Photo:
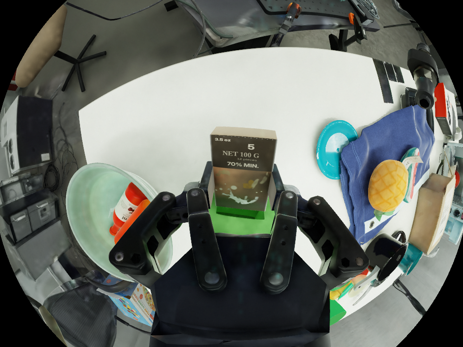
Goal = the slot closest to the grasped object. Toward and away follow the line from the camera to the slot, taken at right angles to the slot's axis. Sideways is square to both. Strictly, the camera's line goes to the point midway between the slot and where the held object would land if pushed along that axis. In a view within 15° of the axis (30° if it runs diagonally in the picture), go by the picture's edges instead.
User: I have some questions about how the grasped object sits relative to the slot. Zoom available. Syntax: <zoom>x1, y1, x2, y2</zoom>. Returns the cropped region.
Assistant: <zoom>170, 80, 330, 240</zoom>
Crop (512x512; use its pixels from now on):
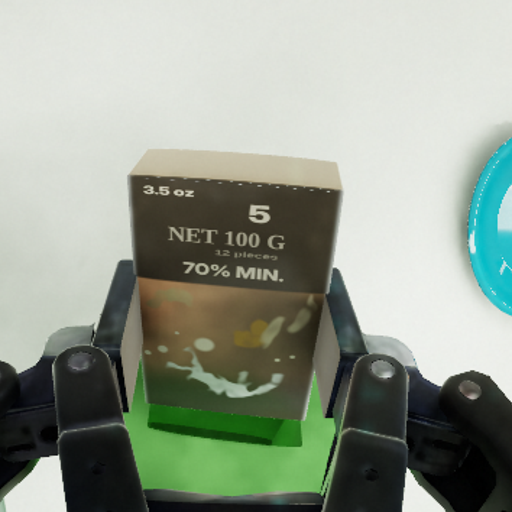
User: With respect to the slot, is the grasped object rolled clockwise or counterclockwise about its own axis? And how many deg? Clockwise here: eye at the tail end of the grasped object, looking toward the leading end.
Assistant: 8 degrees clockwise
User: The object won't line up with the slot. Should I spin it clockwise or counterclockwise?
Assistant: Spin it 8° counterclockwise.
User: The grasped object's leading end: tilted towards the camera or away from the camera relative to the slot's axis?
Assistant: towards
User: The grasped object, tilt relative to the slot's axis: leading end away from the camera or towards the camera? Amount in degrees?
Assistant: 5 degrees towards
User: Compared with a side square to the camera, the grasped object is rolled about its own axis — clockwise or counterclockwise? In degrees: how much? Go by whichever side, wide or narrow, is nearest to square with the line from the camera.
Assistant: 5 degrees clockwise
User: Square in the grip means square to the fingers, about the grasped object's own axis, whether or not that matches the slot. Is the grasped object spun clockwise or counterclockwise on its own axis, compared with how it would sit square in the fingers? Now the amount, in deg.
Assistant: 7 degrees clockwise
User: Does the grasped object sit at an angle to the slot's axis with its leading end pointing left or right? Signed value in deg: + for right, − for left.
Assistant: 13
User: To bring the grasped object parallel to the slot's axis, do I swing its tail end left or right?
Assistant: right
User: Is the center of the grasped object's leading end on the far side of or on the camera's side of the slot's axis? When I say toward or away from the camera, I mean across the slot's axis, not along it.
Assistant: far side
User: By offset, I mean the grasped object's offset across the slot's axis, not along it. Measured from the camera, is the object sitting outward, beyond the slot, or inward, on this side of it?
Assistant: Outward
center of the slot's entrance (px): (227, 411)
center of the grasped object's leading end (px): (228, 390)
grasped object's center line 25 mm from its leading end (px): (231, 328)
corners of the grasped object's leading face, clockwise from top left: (158, 361), (305, 376), (304, 422), (144, 404)
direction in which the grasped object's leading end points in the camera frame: [0.00, 0.82, 0.58]
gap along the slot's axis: 9 mm
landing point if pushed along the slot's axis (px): (221, 406)
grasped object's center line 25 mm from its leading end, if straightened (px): (248, 339)
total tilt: 14 degrees
